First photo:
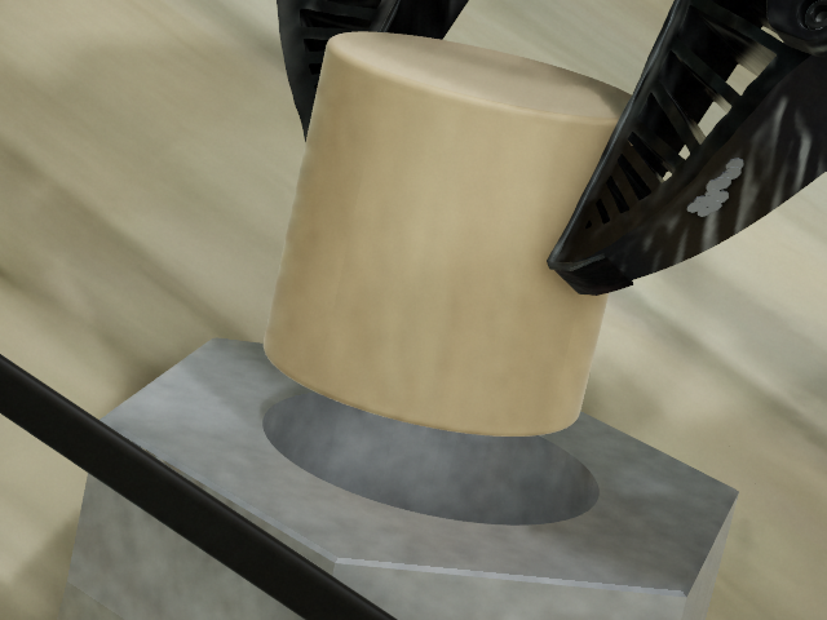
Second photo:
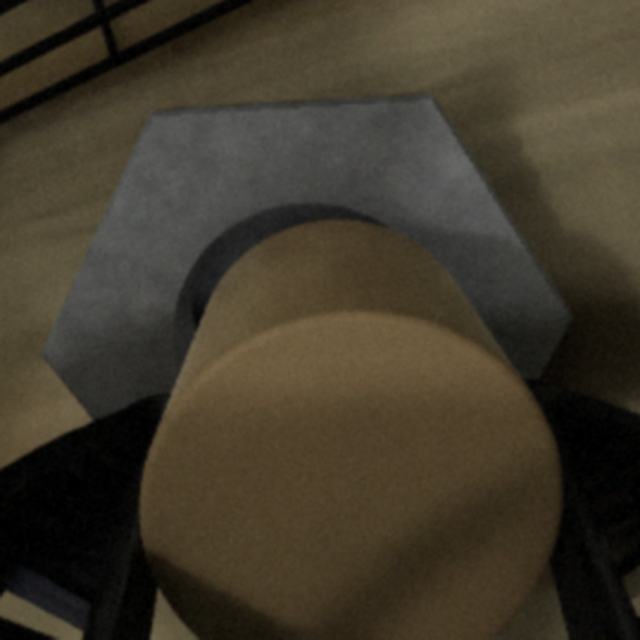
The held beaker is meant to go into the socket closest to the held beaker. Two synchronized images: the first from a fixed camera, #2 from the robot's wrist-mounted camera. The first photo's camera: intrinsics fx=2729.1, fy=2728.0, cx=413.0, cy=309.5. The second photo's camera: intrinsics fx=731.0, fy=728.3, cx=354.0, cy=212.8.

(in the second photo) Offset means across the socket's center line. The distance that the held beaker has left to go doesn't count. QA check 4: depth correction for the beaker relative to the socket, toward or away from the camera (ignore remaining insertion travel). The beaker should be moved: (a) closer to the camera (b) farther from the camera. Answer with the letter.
b

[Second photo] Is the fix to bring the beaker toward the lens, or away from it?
Away from the lens, 0.8 mm.

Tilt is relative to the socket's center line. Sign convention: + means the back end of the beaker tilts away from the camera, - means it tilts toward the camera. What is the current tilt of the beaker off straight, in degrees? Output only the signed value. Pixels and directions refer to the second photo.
+1.5

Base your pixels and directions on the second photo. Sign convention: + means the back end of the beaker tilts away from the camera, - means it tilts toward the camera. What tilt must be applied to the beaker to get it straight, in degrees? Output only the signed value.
-1.5

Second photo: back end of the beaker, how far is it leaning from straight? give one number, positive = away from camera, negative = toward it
+1.5°

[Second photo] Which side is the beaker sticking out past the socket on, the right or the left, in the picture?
right

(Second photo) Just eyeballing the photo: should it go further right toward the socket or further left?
It should go further left.
